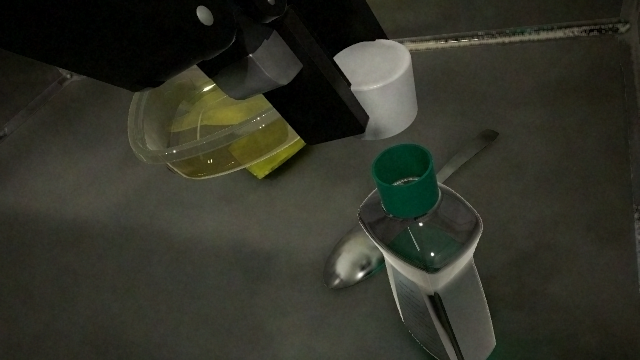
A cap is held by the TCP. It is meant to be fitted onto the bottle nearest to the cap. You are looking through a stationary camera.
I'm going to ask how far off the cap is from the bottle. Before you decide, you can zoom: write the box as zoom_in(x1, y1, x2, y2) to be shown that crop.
zoom_in(290, 50, 510, 270)
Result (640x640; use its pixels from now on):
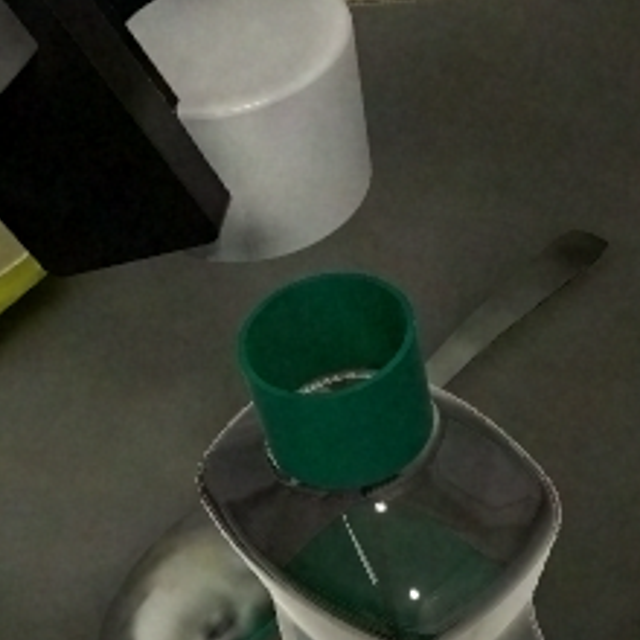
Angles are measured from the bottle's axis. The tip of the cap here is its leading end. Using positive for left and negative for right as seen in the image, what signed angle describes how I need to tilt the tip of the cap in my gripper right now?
-3.6°
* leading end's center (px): (255, 185)
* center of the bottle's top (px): (324, 333)
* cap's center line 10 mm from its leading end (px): (239, 105)
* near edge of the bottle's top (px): (342, 396)
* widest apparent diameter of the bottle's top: 181 px
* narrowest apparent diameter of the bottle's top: 123 px
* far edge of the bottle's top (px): (307, 276)
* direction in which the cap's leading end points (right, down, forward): [0.25, 0.66, 0.71]
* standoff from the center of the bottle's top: 22.0 mm
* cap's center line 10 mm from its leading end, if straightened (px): (232, 105)
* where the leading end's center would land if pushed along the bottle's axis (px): (298, 335)
